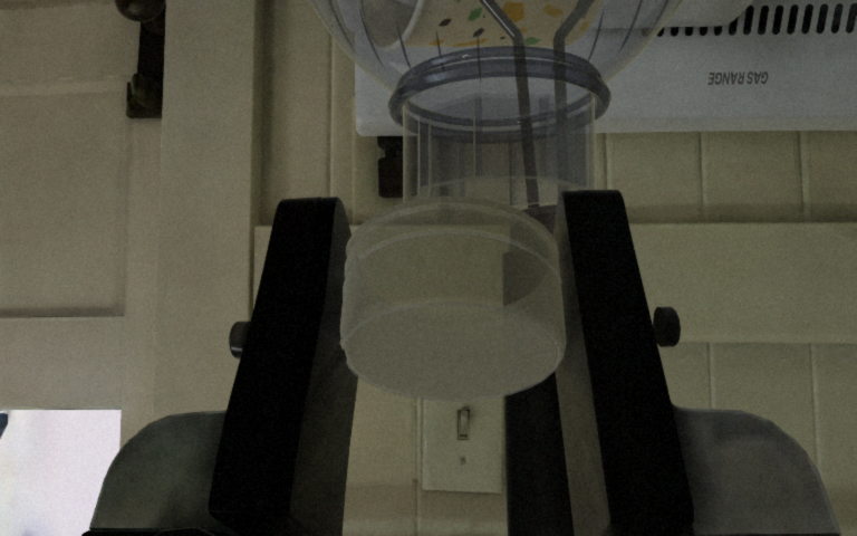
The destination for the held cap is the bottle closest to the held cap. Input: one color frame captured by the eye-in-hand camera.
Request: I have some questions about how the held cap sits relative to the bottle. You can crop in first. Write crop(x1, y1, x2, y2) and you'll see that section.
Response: crop(240, 20, 680, 460)
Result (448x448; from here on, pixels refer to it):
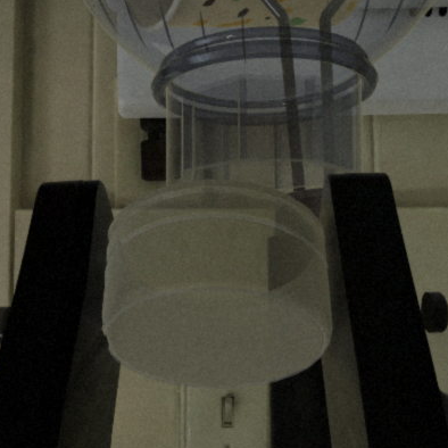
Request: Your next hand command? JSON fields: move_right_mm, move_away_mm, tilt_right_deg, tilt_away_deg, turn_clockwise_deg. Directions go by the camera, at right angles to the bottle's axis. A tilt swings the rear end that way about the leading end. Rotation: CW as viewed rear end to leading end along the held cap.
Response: {"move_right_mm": 6.0, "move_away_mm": 0.2, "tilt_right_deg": -1, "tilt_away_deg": 31, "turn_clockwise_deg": 0}
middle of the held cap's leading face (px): (215, 251)
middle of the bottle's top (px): (262, 176)
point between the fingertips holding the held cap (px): (215, 222)
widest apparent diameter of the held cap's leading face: 220 px
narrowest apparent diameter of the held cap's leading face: 126 px
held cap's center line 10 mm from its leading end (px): (215, 321)
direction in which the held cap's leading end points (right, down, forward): [0.03, -0.82, 0.57]
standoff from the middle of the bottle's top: 9.5 mm
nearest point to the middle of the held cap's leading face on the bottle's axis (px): (263, 251)
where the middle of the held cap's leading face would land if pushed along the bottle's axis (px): (215, 177)
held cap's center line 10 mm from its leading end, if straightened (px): (215, 330)
